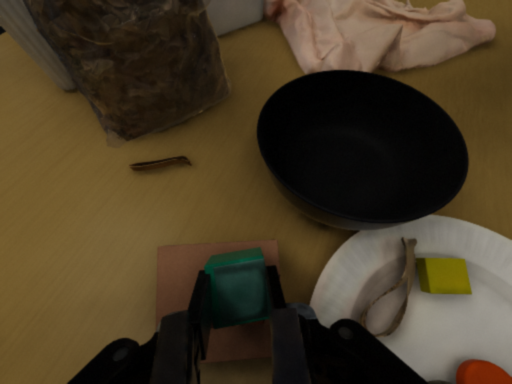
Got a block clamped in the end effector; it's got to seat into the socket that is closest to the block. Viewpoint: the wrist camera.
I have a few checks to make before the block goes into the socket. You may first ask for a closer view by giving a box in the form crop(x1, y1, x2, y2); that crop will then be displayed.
crop(160, 220, 320, 380)
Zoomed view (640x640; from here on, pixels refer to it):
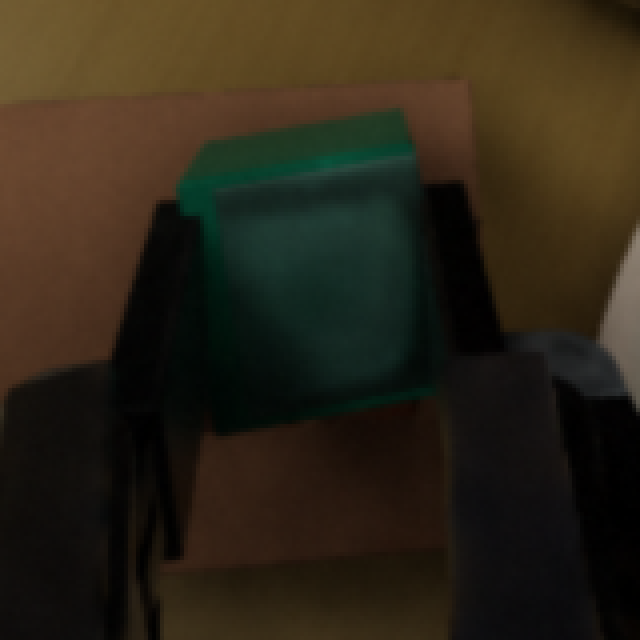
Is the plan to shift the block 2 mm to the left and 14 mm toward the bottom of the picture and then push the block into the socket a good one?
Not yet. Tilt the block's rear end 9° toward the top of the picture, pivoting on its leading end. Roll it 7° clockwise, as seen from its rear end. Then make that move, and guide it straight in.
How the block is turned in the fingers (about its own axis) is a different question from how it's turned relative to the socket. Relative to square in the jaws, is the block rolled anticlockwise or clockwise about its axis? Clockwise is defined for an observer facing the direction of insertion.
Anticlockwise
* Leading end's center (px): (320, 229)
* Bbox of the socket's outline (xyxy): [193, 181, 419, 433]
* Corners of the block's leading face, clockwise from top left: (202, 141), (403, 106), (437, 318), (235, 355)
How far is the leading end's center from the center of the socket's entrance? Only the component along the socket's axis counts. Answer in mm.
Hard to tell from nearly end-on: probably 0 to 18 mm. A look from the side would settle it.
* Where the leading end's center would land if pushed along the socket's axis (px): (320, 220)
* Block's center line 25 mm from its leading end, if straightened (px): (319, 260)
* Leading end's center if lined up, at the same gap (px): (303, 318)
